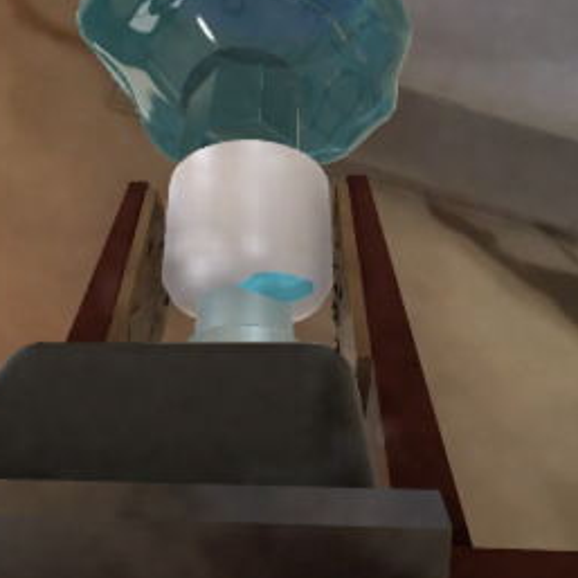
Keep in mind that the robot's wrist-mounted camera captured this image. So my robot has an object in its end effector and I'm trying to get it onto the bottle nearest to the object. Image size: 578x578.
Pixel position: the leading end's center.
(248, 191)
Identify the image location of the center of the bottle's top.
(240, 167)
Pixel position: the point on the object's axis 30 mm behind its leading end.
(246, 335)
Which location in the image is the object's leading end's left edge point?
(169, 188)
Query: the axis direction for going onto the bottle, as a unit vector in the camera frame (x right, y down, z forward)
[0.08, -0.70, 0.71]
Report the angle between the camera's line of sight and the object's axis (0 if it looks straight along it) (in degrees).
54 degrees
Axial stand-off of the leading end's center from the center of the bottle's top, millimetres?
7.5 mm
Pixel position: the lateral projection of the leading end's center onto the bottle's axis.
(237, 191)
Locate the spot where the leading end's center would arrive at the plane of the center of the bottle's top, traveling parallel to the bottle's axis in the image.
(250, 168)
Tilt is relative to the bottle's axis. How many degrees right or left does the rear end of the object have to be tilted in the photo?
3° left.
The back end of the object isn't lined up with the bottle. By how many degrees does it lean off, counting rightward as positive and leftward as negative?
+3°
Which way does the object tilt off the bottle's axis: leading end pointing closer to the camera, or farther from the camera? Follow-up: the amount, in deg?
Closer, 13 degrees
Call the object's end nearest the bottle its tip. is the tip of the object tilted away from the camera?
no
